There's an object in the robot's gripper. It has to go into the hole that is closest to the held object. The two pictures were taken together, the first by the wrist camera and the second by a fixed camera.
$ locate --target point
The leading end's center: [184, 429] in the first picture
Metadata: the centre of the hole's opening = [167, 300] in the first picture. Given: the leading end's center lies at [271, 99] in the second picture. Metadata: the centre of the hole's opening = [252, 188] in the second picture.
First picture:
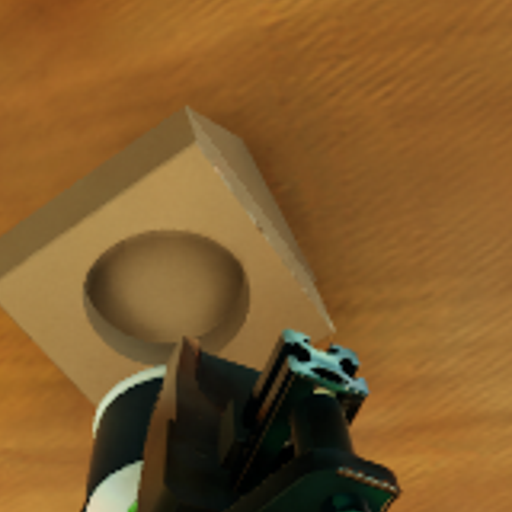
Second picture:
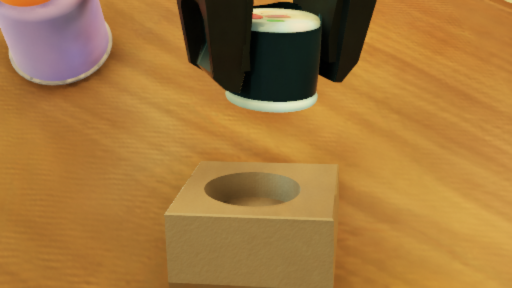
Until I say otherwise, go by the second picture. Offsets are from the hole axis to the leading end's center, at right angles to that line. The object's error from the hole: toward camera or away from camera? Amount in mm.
Away from camera, 9.3 mm.
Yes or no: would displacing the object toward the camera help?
Yes
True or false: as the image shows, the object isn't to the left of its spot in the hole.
True
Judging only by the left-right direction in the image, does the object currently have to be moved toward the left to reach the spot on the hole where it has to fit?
Yes
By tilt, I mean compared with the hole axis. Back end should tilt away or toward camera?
away
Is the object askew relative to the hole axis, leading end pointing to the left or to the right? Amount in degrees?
2° left
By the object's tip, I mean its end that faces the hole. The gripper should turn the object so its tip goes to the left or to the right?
So the tip goes to the right.
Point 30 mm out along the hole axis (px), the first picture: [179, 380]
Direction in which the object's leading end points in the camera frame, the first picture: [-0.04, -0.43, 0.90]
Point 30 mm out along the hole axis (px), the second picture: [250, 105]
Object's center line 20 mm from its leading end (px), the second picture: [272, 43]
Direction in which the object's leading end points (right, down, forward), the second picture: [-0.01, 0.94, 0.34]
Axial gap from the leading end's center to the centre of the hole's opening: 29.8 mm
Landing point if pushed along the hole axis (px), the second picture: [272, 179]
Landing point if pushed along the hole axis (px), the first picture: [171, 346]
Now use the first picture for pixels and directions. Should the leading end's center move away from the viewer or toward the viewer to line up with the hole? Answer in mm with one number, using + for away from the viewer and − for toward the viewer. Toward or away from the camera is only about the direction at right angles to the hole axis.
-11.8
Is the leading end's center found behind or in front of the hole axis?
Behind
